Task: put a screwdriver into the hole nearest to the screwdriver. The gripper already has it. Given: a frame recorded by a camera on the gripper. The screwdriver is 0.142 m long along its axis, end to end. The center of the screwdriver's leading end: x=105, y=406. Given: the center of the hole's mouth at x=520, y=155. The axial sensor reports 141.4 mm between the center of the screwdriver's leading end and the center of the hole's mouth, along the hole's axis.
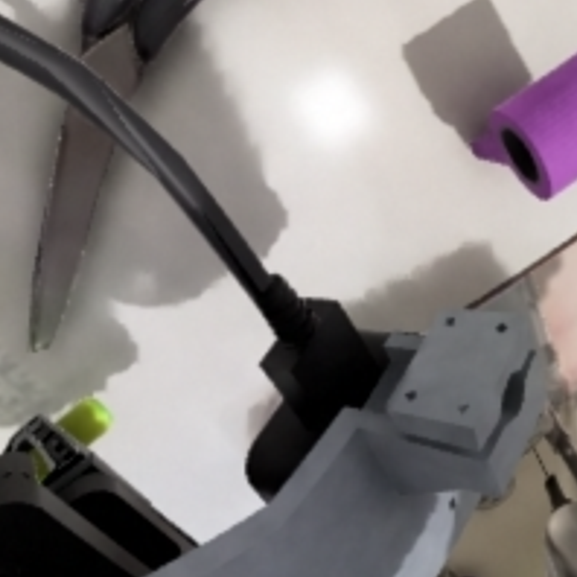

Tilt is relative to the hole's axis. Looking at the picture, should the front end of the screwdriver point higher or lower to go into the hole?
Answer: lower
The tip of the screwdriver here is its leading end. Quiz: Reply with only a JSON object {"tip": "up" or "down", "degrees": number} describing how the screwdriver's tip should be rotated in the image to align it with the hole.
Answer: {"tip": "down", "degrees": 9}
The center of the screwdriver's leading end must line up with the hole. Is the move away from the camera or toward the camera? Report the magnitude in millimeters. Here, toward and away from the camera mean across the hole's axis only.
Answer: Hard to tell from this view: probably between 9.0 mm toward and 2.0 mm away. A closer look or another angle would help.
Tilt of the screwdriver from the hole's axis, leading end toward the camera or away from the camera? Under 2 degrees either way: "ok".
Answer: away
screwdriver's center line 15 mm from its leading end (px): x=70, y=436
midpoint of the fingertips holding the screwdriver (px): x=45, y=441
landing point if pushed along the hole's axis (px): x=511, y=151
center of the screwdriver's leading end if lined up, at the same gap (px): x=103, y=416
